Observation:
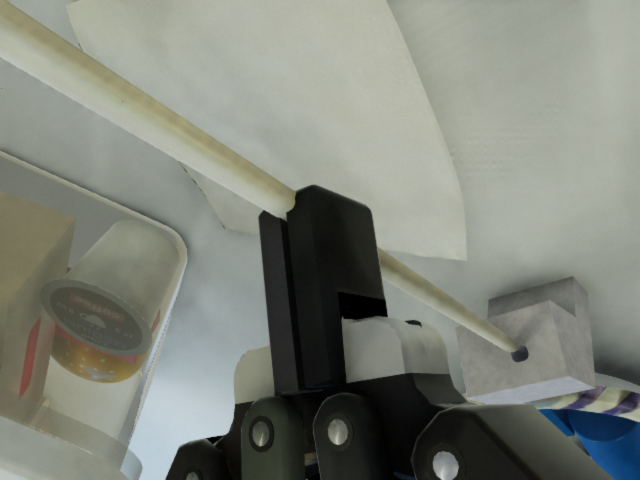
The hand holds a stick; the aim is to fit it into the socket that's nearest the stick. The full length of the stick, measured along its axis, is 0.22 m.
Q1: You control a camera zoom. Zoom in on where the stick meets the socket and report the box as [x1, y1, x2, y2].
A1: [470, 310, 570, 410]
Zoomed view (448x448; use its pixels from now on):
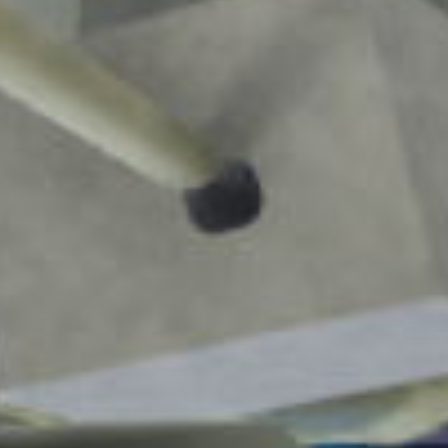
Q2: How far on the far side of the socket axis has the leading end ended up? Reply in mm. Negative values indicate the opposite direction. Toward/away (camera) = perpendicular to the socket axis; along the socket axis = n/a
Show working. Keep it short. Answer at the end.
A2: Leading end at [196, 169], socket at [222, 196]
Gap along the axis ≈ 0.3 mm
Pushed straight in, it lands at [197, 169]
Its miss has a component of 33.8 px further from the camera
Scale that way ≈ 13.05 px/mm
Offset = 33.8 / 13.05 = 2.6 mm
Answer: 2.6
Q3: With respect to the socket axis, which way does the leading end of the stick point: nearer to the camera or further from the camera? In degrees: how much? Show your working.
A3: Leading end at [196, 169]
20 mm back along its center line: [86, 100]
If it were straight, that would be at [74, 112]
The difference has a component of 5.2 px nearer to the camera
At about 13.39 px/mm, that's 5.2 / 13.39 = 0.4 mm
Its back end leans asin(0.4 / 20) = 1° that way, so its leading end points further from the camera
Answer: 1° further
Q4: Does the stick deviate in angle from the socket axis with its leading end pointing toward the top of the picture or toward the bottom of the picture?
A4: down
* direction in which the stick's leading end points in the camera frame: [0.62, 0.37, 0.70]
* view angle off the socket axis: 25°
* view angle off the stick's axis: 25°
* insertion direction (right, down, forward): [0.65, 0.32, 0.68]
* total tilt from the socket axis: 3°
